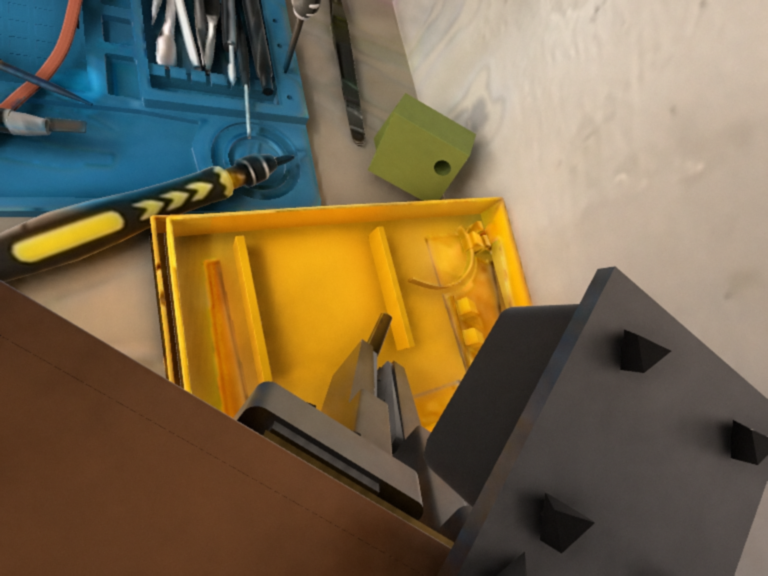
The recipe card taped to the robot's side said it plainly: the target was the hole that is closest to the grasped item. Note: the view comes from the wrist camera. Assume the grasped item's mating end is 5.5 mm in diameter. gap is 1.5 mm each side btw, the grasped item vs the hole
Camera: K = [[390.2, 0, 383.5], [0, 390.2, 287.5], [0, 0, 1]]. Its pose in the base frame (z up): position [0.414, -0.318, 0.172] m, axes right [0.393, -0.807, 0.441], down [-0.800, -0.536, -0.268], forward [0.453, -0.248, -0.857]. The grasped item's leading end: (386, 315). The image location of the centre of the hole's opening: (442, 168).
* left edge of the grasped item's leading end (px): (380, 312)
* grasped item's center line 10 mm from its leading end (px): (376, 340)
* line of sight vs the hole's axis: 32.5°
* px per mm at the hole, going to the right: 2.0

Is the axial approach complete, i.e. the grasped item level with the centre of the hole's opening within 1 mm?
no
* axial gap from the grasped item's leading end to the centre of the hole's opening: 90.5 mm
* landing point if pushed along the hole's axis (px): (438, 177)
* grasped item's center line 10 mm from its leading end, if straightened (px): (378, 337)

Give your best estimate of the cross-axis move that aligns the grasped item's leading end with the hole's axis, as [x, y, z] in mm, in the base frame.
[1.2, 1.6, 5.3]

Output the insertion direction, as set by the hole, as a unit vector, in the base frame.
[0.98, 0.00, -0.21]

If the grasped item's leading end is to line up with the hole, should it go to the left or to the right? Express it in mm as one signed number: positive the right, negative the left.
+0.4

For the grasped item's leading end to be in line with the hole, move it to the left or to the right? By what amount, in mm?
right, 0.4 mm

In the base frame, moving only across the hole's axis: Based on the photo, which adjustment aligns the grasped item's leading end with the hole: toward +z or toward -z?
+z

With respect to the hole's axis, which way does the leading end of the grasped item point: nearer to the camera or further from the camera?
nearer

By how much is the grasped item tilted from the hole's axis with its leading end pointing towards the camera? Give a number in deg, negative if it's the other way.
+13.6

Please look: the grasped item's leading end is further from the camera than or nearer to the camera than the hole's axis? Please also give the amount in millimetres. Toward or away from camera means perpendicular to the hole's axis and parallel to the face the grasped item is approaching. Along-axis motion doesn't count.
further, 5.7 mm

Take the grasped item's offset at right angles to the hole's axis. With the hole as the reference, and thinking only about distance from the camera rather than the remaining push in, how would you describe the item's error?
Further from the camera than the target
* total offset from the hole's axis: 5.7 mm
